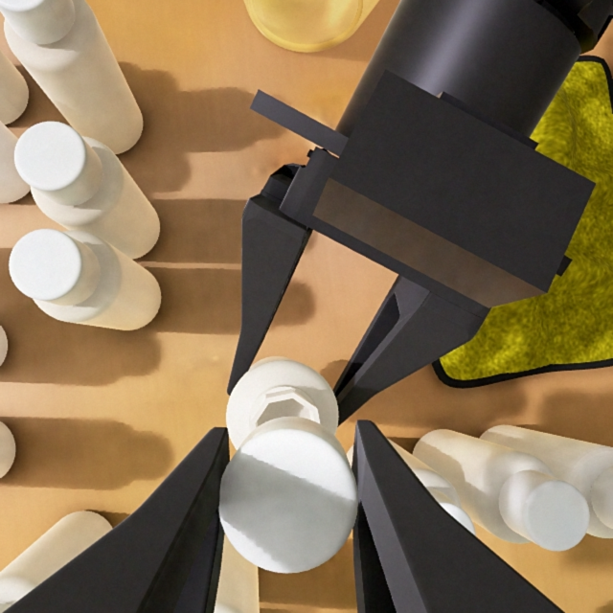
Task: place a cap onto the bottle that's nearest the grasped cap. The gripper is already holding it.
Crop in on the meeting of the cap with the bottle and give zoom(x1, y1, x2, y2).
zoom(160, 300, 390, 530)
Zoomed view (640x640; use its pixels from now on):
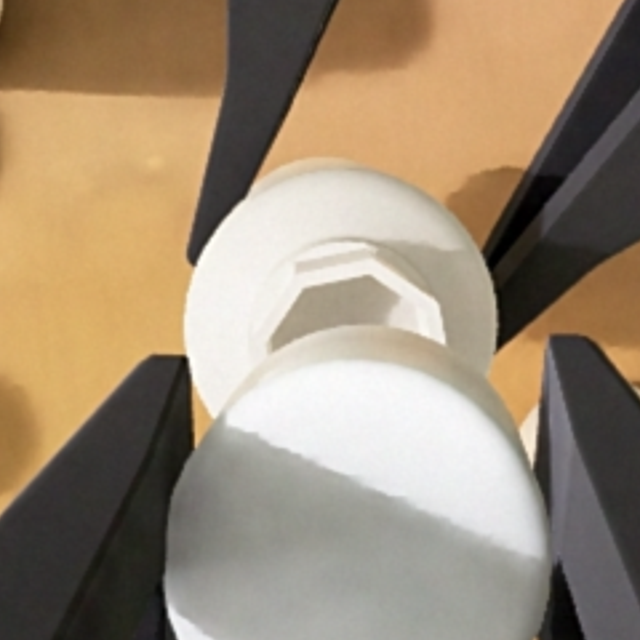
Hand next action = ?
Swing the cap's rear end 4° to the right, pivoting on its leading end. Move the cap 0.005 m toward the top of the picture. Then guide it straight on.
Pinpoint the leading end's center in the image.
[365, 490]
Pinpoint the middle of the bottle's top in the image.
[353, 361]
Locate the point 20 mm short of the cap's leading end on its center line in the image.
[357, 551]
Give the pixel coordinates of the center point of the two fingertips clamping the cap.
[366, 410]
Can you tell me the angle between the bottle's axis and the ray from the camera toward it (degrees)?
8°
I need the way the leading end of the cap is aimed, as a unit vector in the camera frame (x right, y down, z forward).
[0.00, 0.10, 1.00]
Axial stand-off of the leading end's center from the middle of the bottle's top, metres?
Hard to tell when looking along the axis: roughly 0.030 to 0.047 m. A side view would help.
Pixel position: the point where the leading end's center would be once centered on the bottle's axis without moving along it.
[373, 421]
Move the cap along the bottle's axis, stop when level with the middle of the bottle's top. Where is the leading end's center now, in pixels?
[346, 415]
